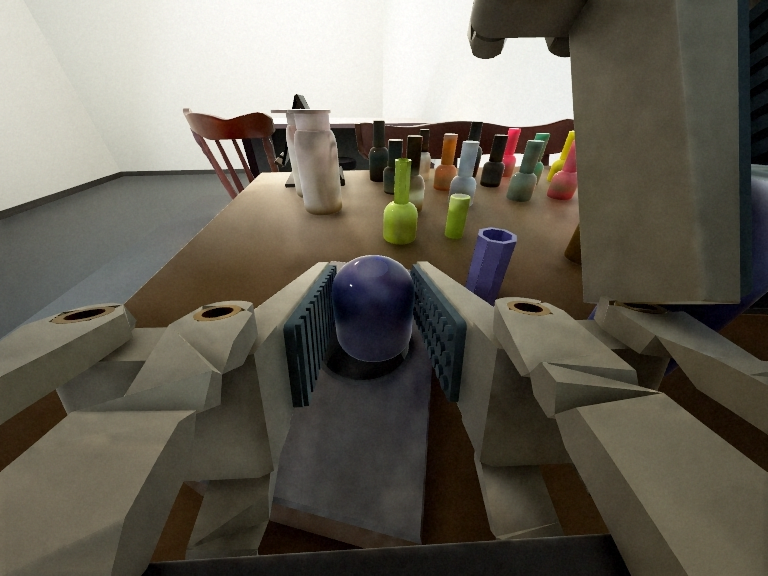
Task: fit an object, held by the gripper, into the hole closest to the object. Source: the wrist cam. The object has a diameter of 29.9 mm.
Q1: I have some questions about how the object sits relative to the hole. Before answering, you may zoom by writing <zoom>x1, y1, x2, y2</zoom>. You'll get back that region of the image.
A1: <zoom>290, 240, 480, 430</zoom>
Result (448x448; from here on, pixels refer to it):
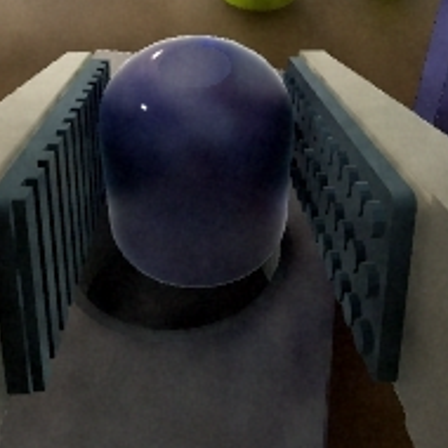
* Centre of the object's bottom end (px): (199, 217)
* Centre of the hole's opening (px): (175, 237)
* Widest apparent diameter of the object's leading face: 171 px
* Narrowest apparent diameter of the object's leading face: 134 px
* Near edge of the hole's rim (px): (177, 330)
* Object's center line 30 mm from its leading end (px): (195, 79)

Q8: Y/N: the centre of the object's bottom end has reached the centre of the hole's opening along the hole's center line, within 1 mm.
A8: Yes
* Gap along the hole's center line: 0.9 mm
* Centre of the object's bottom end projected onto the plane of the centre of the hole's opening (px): (199, 221)

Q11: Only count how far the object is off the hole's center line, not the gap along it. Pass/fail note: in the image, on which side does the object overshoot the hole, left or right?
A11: Right

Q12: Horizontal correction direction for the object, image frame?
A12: left

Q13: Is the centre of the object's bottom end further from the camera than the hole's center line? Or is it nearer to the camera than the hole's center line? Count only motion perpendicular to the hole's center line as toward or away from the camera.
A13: Further

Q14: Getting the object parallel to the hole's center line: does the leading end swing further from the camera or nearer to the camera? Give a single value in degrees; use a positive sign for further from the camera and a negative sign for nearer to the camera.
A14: -4

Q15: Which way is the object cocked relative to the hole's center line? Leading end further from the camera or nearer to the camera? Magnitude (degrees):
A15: Further, 4°
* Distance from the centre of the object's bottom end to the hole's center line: 5.3 mm
